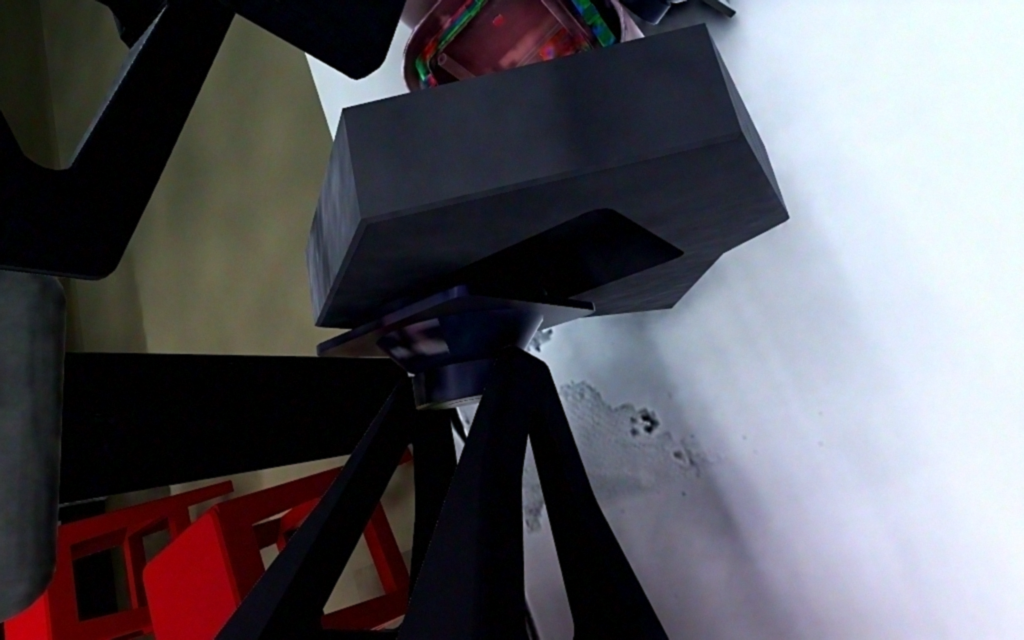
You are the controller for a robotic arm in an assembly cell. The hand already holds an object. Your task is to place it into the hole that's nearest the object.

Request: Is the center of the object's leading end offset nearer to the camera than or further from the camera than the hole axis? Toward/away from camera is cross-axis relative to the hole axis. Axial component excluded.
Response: further
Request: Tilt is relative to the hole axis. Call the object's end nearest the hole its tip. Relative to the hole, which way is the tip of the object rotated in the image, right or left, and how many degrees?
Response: Right, 2 degrees
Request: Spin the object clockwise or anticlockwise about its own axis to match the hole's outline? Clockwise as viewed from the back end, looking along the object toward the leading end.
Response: clockwise
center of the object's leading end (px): (456, 306)
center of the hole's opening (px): (550, 274)
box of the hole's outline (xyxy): [393, 204, 688, 315]
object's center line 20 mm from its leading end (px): (469, 382)
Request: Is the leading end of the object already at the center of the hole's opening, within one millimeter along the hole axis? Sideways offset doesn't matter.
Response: yes
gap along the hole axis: 0.6 mm
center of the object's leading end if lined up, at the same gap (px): (550, 277)
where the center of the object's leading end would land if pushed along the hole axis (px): (456, 304)
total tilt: 2 degrees
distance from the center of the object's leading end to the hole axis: 26.1 mm
